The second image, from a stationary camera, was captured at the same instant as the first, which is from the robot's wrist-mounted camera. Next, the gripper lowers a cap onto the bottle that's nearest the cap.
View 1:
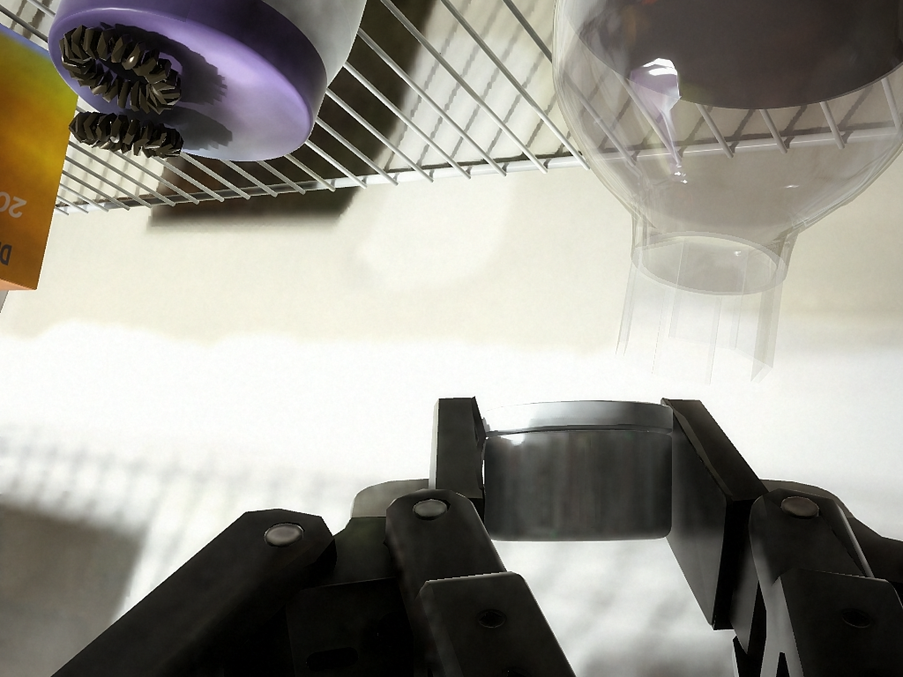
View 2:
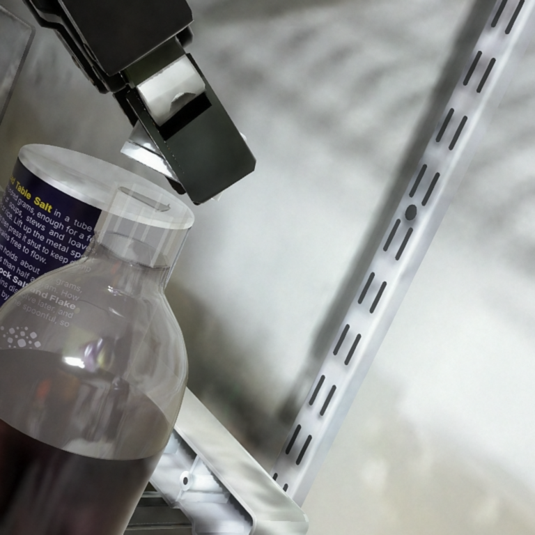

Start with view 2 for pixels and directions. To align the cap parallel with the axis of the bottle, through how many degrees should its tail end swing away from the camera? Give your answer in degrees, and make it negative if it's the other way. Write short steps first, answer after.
Leading end at [169, 177]
10 mm back along its center line: [184, 146]
If it were straight, that would be at [182, 146]
The difference has a component of 1.7 px further from the camera
At about 0.7 px/mm, that's 1.7 / 0.7 = 2.4 mm
Its tail end leans asin(2.4 / 10) = 14° that way, so its leading end points nearer to the camera
So: -14
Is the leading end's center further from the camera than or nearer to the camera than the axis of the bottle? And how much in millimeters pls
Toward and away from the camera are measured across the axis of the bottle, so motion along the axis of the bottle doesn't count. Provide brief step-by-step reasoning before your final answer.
View 2: leading end at [169, 177], bottle at [153, 199]
View 1: leading end at [576, 411], bottle at [690, 364]
Let g be the gap along the axis, d the offset away from view 2's camera, and s the offset to the right in view 2
s ≈ 1.8 mm
In view 2 it looks 7.6 mm out along the axis: 0.97 g + 0.25 d = 7.6
In view 1 it looks -16.9 mm across the axis (right is positive): 0.94 d - 0.34 s = -16.9
Solving: g = 12.3 mm, d = -17.3 mm
So: Nearer, 17.3 mm
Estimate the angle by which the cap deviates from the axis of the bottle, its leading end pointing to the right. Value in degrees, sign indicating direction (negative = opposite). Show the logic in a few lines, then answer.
Leading end at [169, 177]
10 mm back along its center line: [184, 146]
If it were straight, that would be at [182, 146]
The difference has a component of 2.2 px to the right
At about 3.46 px/mm, that's 2.2 / 3.46 = 0.6 mm
Its tail end leans asin(0.6 / 10) = 3° that way, so its leading end points to the left
So: -3
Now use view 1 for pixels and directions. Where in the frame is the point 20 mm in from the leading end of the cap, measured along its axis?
[580, 535]
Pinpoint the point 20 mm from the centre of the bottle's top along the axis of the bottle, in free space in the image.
[672, 480]
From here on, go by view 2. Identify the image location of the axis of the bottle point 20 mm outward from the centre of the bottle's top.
[178, 140]
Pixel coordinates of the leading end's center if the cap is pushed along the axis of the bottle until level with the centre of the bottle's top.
[153, 215]
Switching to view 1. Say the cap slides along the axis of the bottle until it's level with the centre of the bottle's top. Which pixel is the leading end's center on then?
[589, 341]
